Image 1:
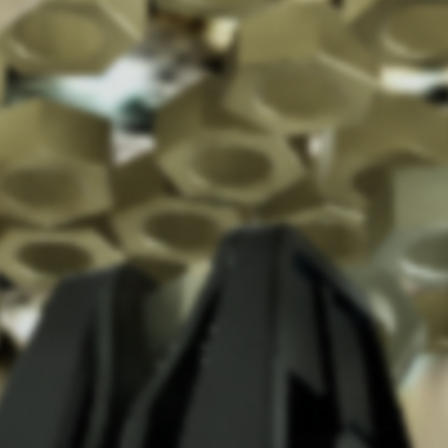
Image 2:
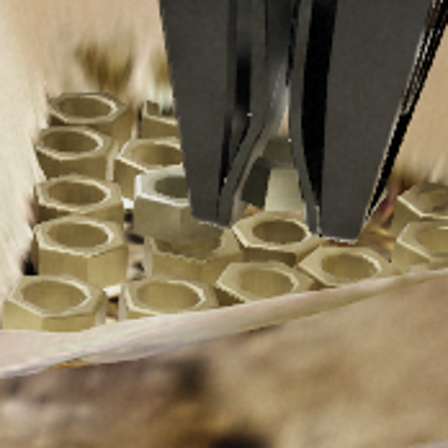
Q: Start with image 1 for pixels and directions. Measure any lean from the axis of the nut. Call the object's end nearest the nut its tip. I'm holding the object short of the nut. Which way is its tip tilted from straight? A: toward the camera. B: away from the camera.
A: A
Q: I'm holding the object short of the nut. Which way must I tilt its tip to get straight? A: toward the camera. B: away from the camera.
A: B
